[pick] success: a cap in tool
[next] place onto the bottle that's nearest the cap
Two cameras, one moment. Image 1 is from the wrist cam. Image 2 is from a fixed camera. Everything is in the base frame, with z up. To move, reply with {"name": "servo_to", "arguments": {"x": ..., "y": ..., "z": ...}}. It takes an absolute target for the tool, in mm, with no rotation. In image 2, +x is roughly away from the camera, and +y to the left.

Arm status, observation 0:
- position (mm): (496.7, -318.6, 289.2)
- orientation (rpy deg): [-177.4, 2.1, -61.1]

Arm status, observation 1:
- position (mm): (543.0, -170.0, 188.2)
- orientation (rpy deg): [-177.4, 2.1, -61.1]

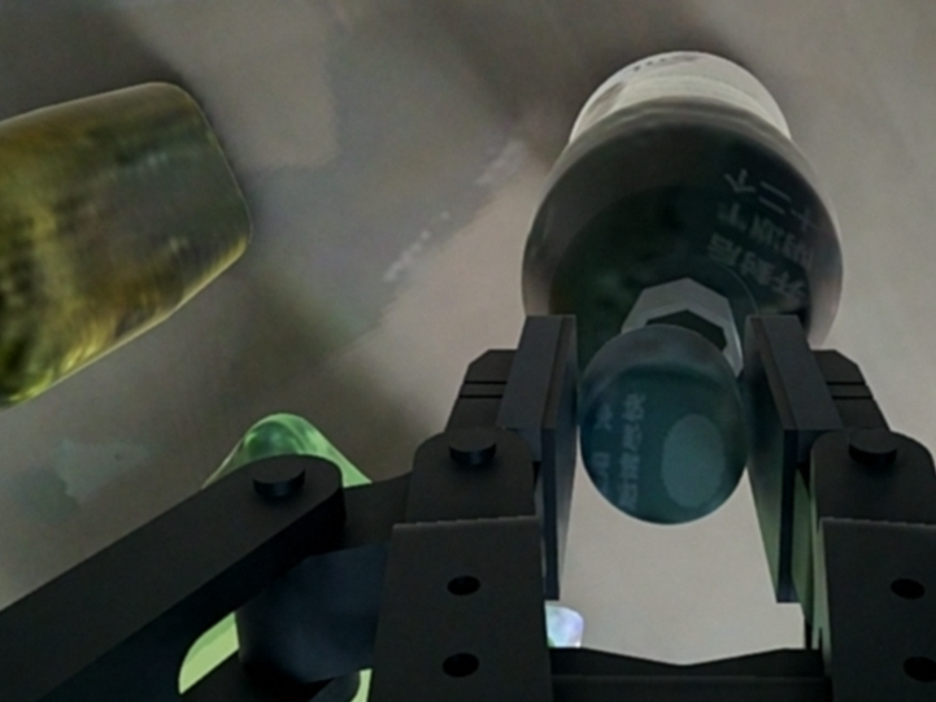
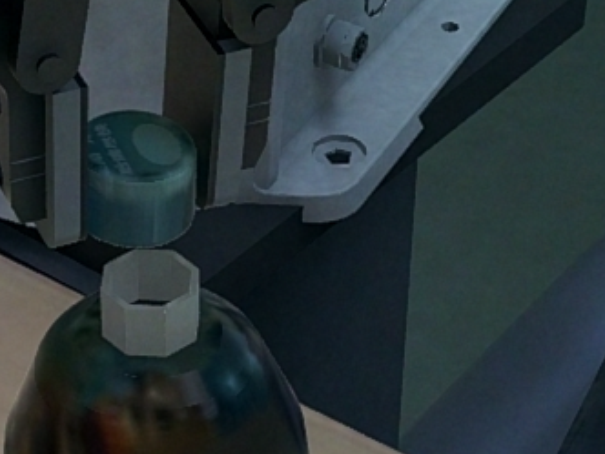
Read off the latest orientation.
[-177.4, 2.1, -61.1]

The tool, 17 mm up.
{"name": "servo_to", "arguments": {"x": 543.0, "y": -170.0, "z": 205.2}}

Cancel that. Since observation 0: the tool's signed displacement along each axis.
(46.3, 148.6, -101.0)

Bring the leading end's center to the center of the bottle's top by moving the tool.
{"name": "servo_to", "arguments": {"x": 544.5, "y": -172.7, "z": 170.5}}
